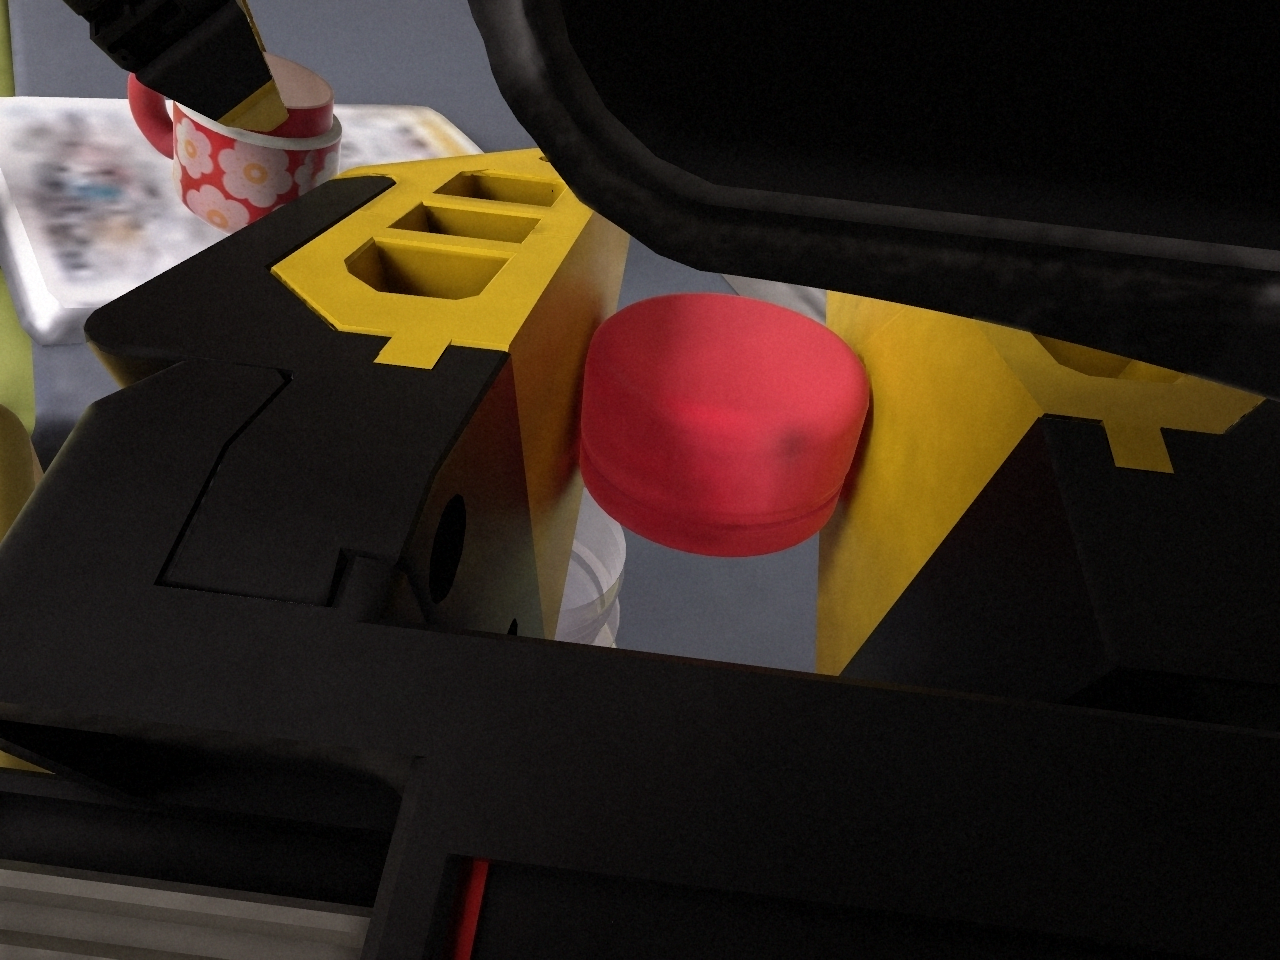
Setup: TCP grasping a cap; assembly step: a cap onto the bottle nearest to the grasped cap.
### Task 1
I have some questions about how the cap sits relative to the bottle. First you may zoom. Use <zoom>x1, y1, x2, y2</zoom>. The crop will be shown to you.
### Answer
<zoom>410, 300, 1060, 950</zoom>
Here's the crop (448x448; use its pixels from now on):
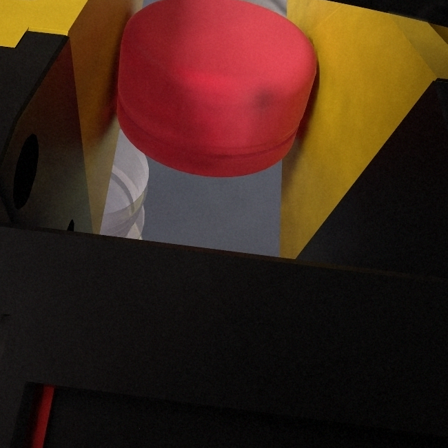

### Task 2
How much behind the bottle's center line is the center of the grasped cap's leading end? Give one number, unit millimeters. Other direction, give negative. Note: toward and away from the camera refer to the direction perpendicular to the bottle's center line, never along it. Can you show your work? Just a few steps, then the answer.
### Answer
Lower end at (205, 117), bottle at (86, 171)
Gap along the axis ≈ 30.9 mm
Pushed straight on, it lands at (160, 216)
Its miss has a component of 17.9 px toward the viewer
Scale that way ≈ 3.63 px/mm
Offset = 17.9 / 3.63 = 4.9 mm
Answer: -4.9

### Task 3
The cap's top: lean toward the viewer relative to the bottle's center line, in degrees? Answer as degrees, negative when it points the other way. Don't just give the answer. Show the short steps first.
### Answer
If it were straight, the cap would be seen about 49° from end-on
It's seen about 54° from end-on
Its top leans 54 - 49 = 5° away from the viewer, so its lower end points toward the viewer
Answer: -5

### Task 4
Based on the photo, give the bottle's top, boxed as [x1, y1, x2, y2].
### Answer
[21, 125, 148, 225]

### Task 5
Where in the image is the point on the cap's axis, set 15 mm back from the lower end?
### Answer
(219, 42)

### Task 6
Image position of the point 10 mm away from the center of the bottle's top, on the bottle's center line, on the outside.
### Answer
(94, 141)

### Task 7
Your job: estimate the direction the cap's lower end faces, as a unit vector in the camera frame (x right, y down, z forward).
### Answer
[-0.09, 0.79, 0.61]

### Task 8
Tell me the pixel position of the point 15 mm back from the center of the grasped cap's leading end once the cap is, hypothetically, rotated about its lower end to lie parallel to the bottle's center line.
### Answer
(235, 51)

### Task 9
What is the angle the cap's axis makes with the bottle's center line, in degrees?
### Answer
12°

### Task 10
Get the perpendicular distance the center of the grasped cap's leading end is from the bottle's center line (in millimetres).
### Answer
19.0 mm
